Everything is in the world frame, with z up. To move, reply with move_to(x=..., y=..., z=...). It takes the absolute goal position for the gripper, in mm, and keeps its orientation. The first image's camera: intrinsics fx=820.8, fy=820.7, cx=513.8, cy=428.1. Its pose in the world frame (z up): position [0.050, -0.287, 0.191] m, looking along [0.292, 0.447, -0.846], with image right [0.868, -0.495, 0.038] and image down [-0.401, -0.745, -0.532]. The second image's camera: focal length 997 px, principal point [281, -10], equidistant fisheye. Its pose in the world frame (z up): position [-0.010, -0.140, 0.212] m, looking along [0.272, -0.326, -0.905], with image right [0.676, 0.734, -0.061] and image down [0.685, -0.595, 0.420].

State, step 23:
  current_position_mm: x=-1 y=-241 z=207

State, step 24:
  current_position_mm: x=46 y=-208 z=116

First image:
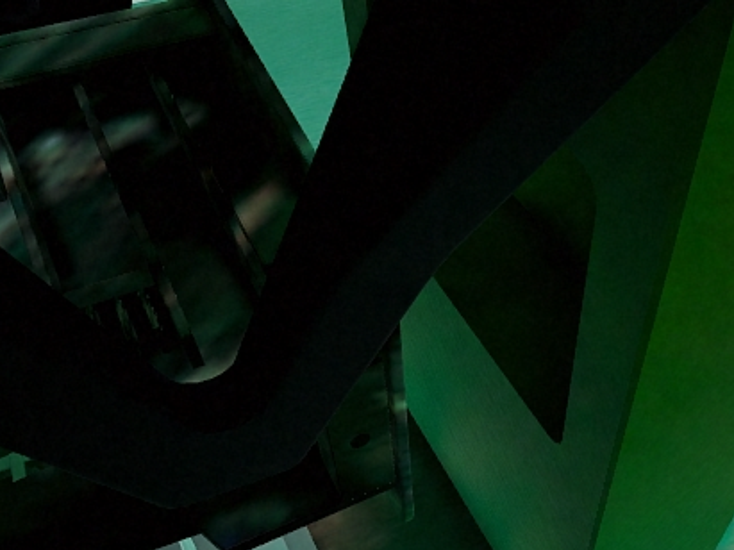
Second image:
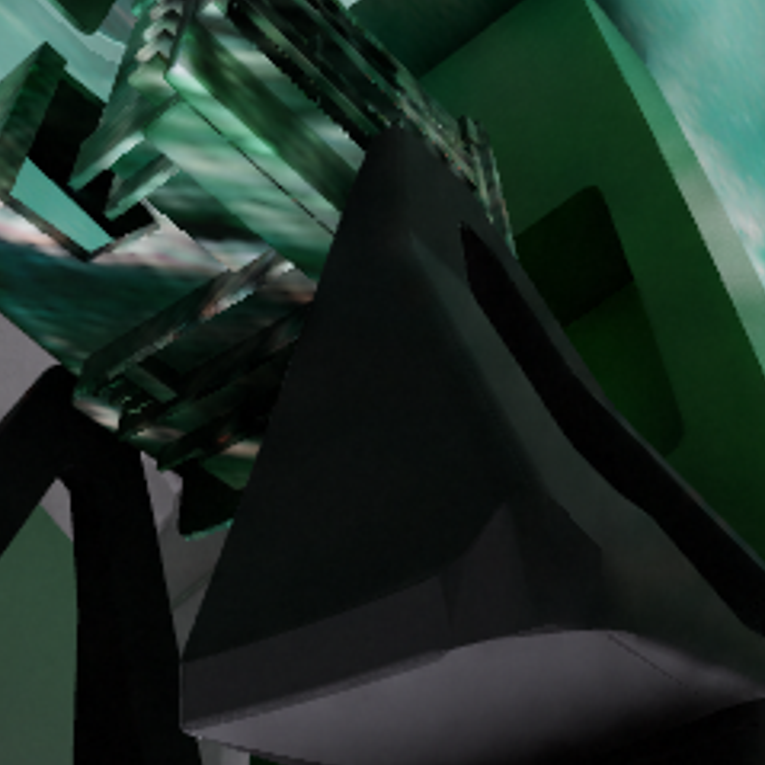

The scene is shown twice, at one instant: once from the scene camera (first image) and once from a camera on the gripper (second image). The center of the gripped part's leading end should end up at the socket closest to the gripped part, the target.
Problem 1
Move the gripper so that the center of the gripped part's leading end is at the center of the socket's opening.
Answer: move_to(x=71, y=-203, z=114)

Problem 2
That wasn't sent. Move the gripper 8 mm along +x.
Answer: move_to(x=54, y=-208, z=116)

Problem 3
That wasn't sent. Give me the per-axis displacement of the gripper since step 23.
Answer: x=47 y=33 z=-91
